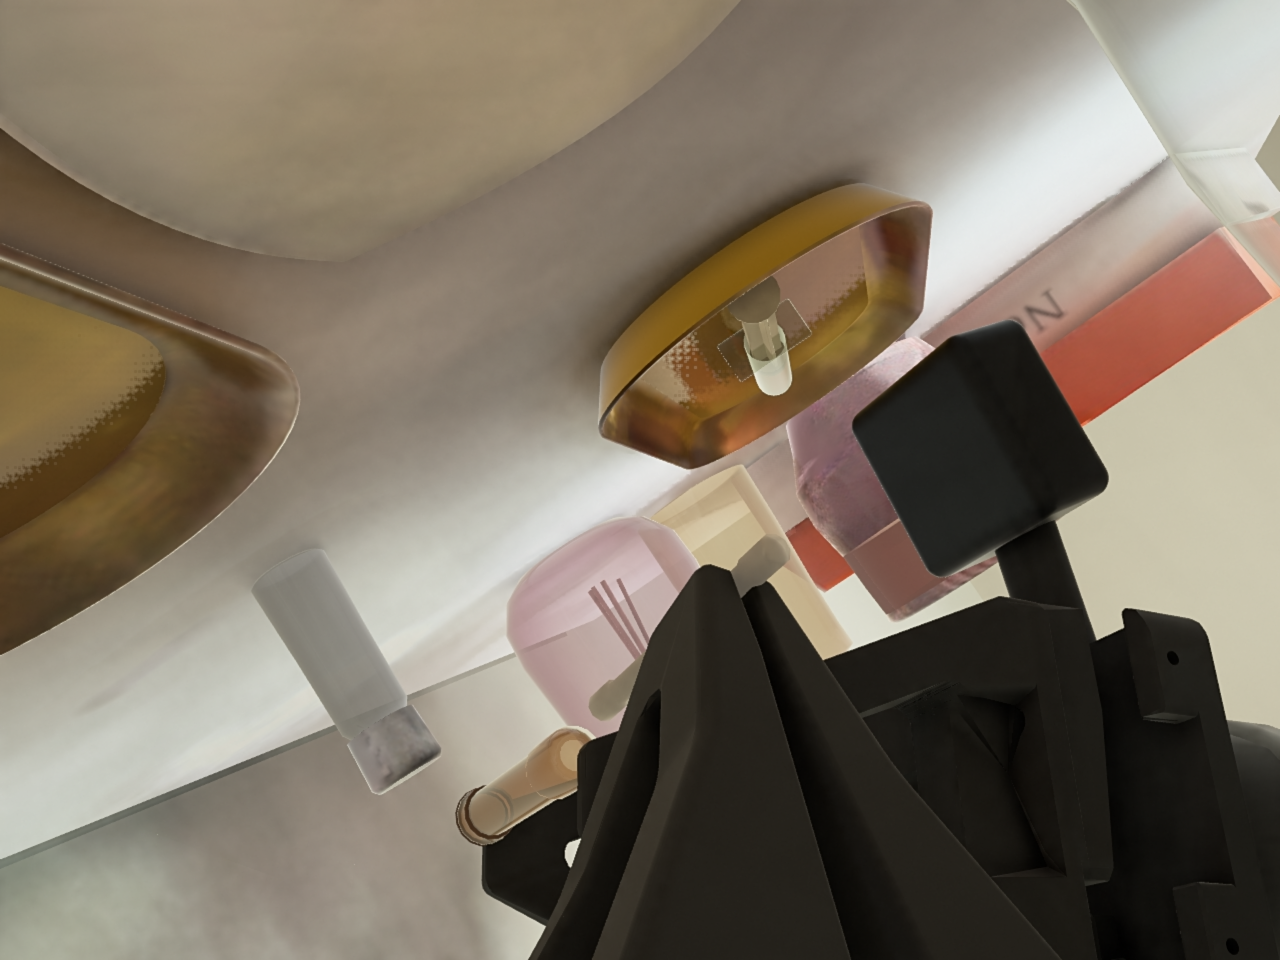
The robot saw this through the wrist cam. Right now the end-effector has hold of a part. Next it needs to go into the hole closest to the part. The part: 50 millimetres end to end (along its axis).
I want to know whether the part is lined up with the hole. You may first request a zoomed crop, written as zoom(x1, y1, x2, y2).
zoom(440, 590, 650, 800)
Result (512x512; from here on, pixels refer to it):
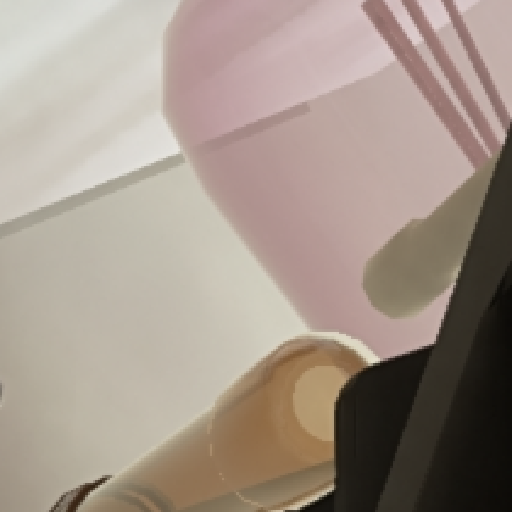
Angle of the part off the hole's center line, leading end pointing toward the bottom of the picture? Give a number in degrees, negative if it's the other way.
0.3
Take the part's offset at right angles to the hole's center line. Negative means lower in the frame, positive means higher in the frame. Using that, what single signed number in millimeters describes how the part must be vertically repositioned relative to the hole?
+1.3 mm
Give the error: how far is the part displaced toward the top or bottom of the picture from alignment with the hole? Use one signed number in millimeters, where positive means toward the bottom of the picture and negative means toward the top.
+1.3 mm
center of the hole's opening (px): (328, 403)
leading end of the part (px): (396, 284)
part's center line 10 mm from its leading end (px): (464, 222)
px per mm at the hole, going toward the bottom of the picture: 15.8
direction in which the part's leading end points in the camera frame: [-0.38, 0.46, 0.80]
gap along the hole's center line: 24.6 mm
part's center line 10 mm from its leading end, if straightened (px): (464, 222)
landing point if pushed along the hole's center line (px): (251, 415)
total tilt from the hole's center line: 0.3°
